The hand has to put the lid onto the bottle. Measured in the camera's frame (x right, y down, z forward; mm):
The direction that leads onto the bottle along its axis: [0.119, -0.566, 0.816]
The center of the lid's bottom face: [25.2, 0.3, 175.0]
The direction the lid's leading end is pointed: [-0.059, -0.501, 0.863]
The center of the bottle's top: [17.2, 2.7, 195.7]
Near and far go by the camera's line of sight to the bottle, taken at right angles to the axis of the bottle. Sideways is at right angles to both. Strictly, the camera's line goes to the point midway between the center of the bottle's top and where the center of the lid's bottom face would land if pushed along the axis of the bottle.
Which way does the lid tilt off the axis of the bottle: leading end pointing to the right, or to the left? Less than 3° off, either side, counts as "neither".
Left

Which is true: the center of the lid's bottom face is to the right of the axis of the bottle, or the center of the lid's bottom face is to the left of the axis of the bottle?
Right

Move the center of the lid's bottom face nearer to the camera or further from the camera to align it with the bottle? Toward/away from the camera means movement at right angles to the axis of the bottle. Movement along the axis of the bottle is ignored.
Further

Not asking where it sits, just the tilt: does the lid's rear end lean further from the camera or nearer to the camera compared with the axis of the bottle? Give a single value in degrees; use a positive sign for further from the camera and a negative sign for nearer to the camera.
-4
